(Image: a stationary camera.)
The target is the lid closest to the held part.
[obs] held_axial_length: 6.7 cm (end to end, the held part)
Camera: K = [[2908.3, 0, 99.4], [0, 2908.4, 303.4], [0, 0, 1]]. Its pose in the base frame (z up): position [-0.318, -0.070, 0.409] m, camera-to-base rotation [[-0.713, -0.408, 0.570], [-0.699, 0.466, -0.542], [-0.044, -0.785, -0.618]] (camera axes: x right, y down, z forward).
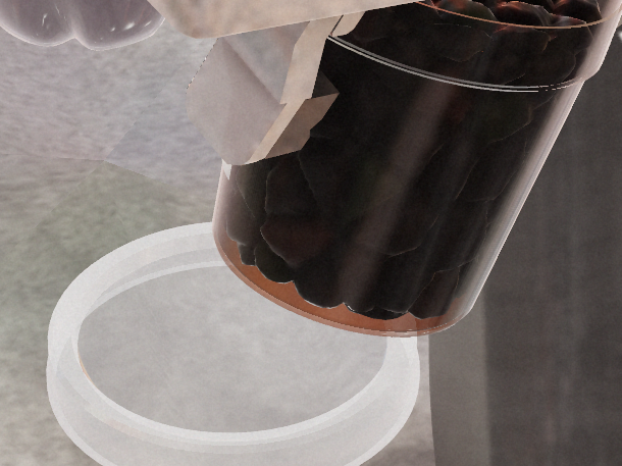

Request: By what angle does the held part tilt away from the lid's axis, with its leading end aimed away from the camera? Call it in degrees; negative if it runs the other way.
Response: -10
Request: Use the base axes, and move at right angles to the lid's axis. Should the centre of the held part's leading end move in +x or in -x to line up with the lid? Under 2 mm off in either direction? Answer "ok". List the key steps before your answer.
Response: Move right ≈ -20.5 mm, along [-0.75, -0.67, 0.00]
Move away from the camera ≈ -7.2 mm, along [0.67, -0.75, 0.00]
x: -20.5 × -0.75 + -7.2 × 0.67 = 10.6 mm
Final answer: +x
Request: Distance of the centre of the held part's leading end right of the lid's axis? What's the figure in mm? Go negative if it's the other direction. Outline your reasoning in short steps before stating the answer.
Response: Leading end at [341, 266], lid at [231, 327]
Gap along the axis ≈ 8.8 mm
Pushed straight in, it lands at [340, 303]
Its miss has a component of 109.3 px right
Scale that way ≈ 5.34 px/mm
Offset = 109.3 / 5.34 = 20.5 mm
Final answer: 20.5
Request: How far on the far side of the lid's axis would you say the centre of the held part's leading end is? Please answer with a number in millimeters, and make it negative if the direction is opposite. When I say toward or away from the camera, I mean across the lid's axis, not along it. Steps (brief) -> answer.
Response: Leading end at [341, 266], lid at [231, 327]
Gap along the axis ≈ 8.8 mm
Pushed straight in, it lands at [340, 303]
Its miss has a component of 23.9 px away from the camera
Scale that way ≈ 3.32 px/mm
Offset = 23.9 / 3.32 = 7.2 mm
Final answer: 7.2
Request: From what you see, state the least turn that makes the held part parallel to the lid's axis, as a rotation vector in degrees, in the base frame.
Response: [-18, 6, 0]
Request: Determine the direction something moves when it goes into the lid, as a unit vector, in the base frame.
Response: [0.00, 0.00, -1.00]
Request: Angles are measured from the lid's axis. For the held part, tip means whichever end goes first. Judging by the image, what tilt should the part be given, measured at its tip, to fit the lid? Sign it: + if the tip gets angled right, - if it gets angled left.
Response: 16°
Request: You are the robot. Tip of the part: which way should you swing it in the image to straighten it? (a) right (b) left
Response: a
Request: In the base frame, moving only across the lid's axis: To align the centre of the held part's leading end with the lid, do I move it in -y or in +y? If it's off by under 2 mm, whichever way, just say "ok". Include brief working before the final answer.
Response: Move right ≈ -20.5 mm, along [-0.75, -0.67, 0.00]
Move away from the camera ≈ -7.2 mm, along [0.67, -0.75, 0.00]
y: -20.5 × -0.67 + -7.2 × -0.75 = 19.1 mm
Final answer: +y
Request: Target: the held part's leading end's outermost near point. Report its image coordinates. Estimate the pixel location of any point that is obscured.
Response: [350, 333]
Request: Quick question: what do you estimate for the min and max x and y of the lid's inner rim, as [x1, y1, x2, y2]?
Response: [73, 232, 391, 431]
